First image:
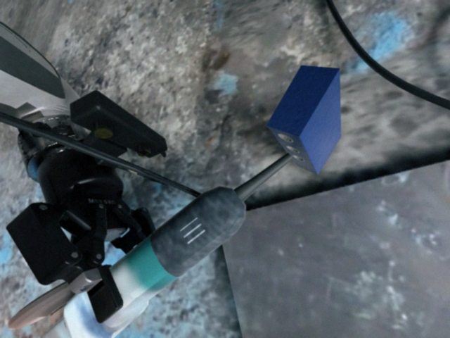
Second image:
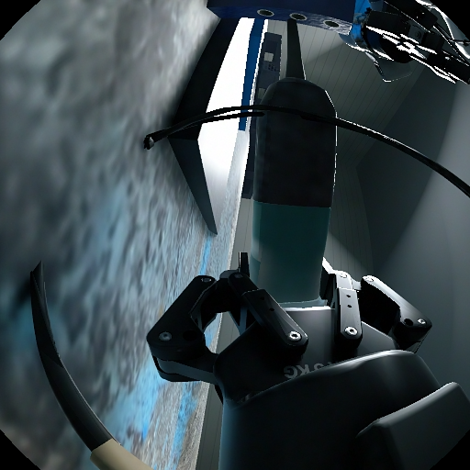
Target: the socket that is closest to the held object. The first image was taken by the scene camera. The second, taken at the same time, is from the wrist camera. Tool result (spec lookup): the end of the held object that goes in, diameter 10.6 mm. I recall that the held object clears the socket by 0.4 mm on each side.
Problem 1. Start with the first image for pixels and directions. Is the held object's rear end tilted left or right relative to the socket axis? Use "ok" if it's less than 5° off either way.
left
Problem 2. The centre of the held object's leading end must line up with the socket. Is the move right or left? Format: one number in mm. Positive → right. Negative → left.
-0.9
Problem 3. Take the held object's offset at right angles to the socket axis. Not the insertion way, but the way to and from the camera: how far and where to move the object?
4.2 mm closer to the camera
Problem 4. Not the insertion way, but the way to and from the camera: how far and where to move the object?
4.2 mm closer to the camera
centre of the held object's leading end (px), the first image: (290, 155)
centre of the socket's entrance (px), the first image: (292, 149)
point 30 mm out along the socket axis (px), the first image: (276, 177)
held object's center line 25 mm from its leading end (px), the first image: (268, 172)
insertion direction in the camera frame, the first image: [0.50, -0.86, -0.05]
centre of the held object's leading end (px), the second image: (291, 21)
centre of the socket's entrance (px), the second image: (298, 16)
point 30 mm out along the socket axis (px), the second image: (292, 47)
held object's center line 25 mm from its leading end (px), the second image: (293, 43)
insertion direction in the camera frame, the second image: [0.15, -0.79, -0.59]
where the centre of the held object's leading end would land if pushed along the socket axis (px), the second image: (292, 15)
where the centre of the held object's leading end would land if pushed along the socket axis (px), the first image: (293, 150)
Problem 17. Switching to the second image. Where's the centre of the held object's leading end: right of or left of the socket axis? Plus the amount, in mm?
4.3 mm left
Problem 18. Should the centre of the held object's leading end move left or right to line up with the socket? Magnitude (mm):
4.3 mm right
